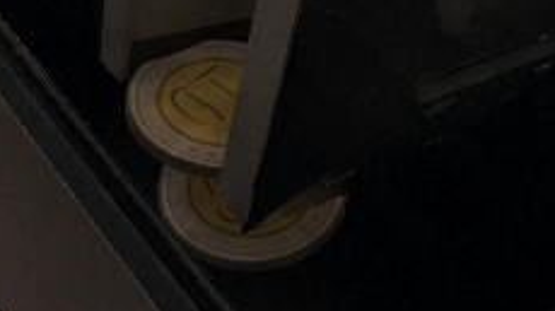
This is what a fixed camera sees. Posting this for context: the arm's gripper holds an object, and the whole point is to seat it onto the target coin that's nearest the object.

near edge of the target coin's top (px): (257, 264)
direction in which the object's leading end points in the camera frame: [0.02, 0.68, 0.74]
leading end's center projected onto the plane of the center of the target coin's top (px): (224, 151)
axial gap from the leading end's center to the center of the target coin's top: 9.5 mm
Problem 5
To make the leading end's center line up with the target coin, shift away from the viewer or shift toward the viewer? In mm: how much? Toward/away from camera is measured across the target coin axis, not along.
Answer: 6.2 mm toward
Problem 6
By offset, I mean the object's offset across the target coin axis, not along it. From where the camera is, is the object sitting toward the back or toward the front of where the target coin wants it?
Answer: back
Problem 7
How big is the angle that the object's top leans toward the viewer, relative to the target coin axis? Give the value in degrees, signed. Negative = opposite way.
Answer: -6
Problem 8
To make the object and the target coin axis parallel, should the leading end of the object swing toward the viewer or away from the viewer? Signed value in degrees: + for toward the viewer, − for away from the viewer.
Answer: -6
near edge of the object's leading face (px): (227, 180)
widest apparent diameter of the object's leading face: 193 px
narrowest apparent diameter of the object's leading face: 130 px
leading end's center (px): (220, 110)
